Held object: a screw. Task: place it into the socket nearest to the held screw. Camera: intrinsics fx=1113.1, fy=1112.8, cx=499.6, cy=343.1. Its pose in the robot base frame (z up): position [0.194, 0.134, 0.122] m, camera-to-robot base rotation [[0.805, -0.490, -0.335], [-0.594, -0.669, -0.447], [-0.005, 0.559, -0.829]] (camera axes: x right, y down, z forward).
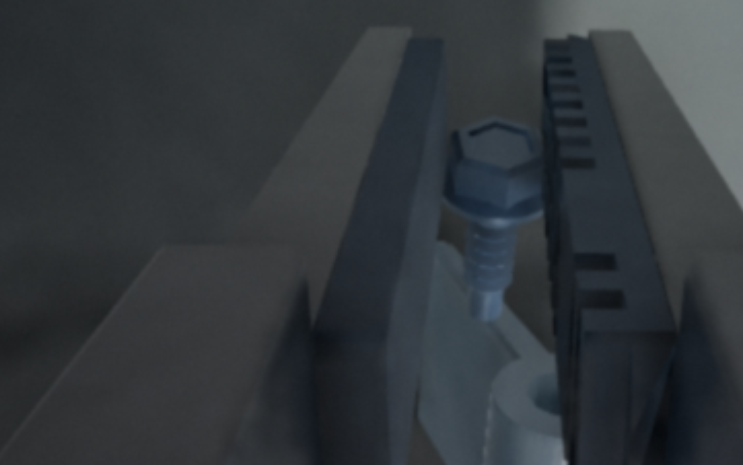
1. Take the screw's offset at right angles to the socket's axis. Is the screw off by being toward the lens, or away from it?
Toward the lens, 2.9 mm.
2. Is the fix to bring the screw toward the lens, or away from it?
Away from the lens, 2.9 mm.
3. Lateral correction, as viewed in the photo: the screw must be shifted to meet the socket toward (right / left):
Right
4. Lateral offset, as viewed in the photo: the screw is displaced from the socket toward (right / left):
Left
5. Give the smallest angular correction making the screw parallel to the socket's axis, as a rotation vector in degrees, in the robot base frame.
[-8, 7, -1]
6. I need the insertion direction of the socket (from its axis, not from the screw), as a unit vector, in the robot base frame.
[-0.67, -0.74, 0.00]
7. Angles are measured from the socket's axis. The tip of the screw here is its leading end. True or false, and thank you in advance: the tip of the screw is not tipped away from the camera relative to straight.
False
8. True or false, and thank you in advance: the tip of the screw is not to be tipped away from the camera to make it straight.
True
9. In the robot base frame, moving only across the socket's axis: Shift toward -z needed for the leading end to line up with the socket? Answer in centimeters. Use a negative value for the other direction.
0.21
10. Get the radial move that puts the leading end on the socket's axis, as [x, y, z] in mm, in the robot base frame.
[6.9, -6.2, -2.1]
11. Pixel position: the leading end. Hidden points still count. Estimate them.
(483, 320)
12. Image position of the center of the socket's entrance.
(564, 394)
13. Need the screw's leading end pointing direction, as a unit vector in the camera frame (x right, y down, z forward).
[-0.08, 0.71, 0.70]
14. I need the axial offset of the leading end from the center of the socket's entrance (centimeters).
0.96
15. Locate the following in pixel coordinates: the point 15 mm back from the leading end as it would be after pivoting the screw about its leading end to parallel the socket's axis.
(497, 180)
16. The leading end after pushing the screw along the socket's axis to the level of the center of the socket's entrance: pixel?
(474, 399)
